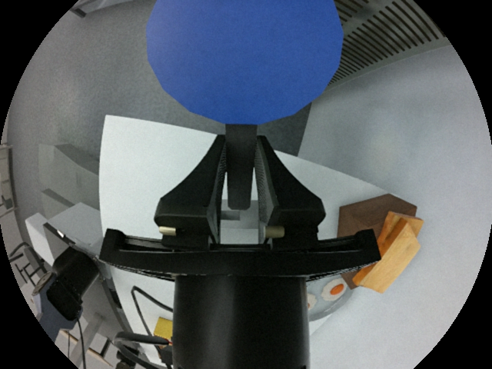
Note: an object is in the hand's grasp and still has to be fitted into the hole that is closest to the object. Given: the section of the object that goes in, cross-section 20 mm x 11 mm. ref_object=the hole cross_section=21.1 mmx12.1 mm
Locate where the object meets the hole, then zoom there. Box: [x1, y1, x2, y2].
[190, 130, 290, 230]
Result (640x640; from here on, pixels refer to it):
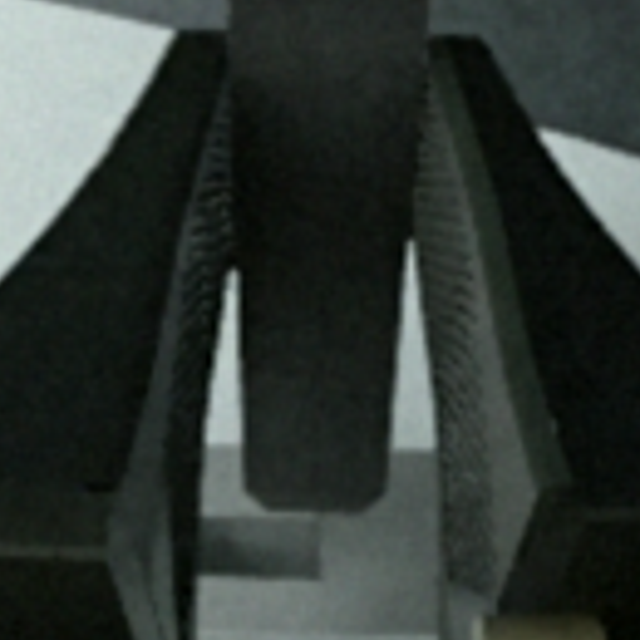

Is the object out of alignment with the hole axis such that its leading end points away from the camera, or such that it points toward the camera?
toward

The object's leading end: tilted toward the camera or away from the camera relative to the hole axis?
toward

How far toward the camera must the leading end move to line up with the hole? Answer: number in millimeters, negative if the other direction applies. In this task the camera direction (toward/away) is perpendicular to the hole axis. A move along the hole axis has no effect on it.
-2

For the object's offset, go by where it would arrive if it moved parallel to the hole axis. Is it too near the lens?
Yes

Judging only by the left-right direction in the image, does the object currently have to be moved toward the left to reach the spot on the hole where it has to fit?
Yes
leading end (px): (314, 501)
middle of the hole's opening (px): (259, 547)
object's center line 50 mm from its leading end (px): (321, 217)
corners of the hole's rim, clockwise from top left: (195, 514), (325, 518), (326, 580), (190, 577)
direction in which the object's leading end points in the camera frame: [-0.04, 0.75, 0.66]
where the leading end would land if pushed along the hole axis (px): (311, 559)
